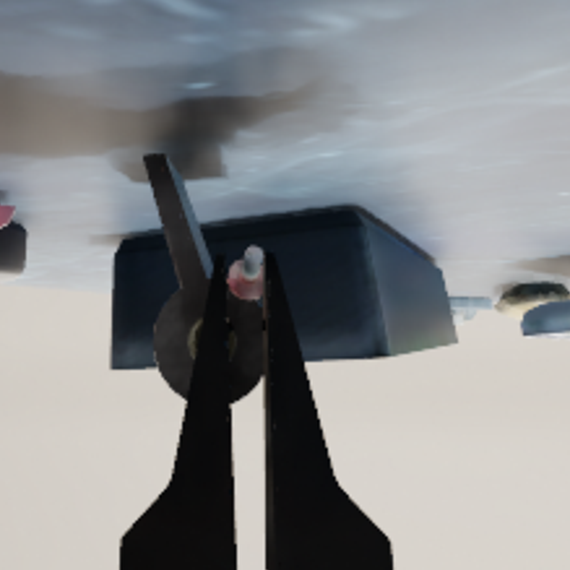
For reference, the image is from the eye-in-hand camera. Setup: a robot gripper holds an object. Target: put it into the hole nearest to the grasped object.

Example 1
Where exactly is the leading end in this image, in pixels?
(246, 283)
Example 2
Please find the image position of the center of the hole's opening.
(211, 341)
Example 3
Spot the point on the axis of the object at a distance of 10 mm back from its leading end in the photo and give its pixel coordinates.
(253, 256)
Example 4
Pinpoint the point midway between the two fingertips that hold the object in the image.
(248, 240)
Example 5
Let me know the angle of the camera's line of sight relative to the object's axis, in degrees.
21 deg
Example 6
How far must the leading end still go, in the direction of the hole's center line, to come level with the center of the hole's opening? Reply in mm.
Unclear from nearly end-on: probably 0 to 12 mm. A side view would help.
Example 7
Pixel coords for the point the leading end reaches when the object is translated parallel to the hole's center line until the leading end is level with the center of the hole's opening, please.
(247, 284)
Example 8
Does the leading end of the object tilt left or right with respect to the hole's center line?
left
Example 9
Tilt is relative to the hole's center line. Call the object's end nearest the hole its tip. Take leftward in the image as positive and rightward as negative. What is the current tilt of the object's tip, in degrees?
8°
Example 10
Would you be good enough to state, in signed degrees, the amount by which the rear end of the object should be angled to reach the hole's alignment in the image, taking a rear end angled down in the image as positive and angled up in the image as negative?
+18°
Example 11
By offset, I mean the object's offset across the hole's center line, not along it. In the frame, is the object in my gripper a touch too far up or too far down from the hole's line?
up
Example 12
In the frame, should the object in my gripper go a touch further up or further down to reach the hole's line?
down
